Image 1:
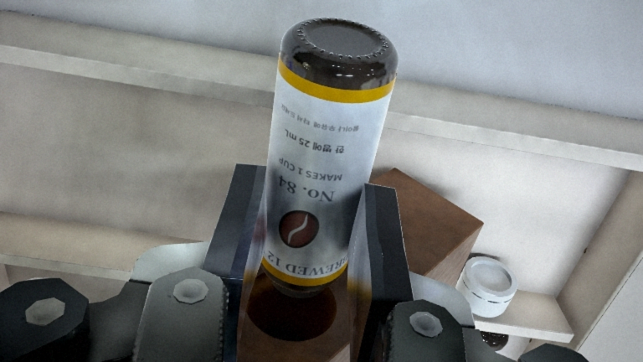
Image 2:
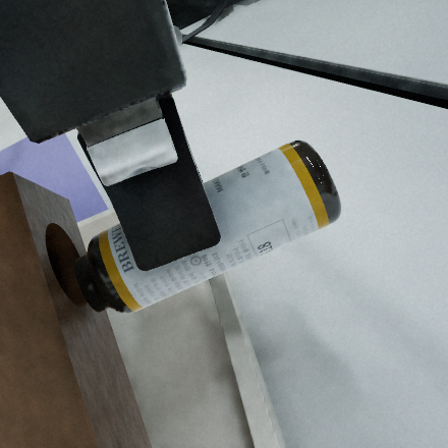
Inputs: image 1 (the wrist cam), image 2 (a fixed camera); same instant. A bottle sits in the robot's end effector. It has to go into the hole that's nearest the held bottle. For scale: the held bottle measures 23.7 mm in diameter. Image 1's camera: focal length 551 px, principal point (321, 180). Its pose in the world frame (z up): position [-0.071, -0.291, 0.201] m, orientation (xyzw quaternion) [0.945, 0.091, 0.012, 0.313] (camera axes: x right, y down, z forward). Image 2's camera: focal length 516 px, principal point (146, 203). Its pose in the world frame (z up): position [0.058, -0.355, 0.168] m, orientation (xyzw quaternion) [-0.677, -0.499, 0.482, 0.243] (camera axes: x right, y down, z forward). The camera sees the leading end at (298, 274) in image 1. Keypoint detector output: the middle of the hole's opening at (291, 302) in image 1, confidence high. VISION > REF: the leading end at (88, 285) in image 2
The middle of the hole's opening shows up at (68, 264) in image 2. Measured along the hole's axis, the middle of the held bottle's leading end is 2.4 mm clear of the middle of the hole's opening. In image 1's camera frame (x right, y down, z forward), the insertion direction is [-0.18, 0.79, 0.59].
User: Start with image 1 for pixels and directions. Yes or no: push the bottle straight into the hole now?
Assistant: No. Tilt the bottle's rear end 2.3° to the far side, pivoting on its leading end. Shift the bottle 7.9 mm to the near side. Then push it straight in.
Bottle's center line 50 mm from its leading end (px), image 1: (327, 120)
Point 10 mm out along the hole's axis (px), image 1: (296, 276)
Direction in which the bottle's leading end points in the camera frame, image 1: [-0.15, 0.77, 0.62]
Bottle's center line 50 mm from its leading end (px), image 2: (255, 208)
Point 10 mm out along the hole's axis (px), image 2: (100, 250)
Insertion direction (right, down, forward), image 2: [-0.91, 0.38, 0.15]
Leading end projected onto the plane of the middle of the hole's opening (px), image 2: (81, 288)
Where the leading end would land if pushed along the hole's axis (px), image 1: (297, 280)
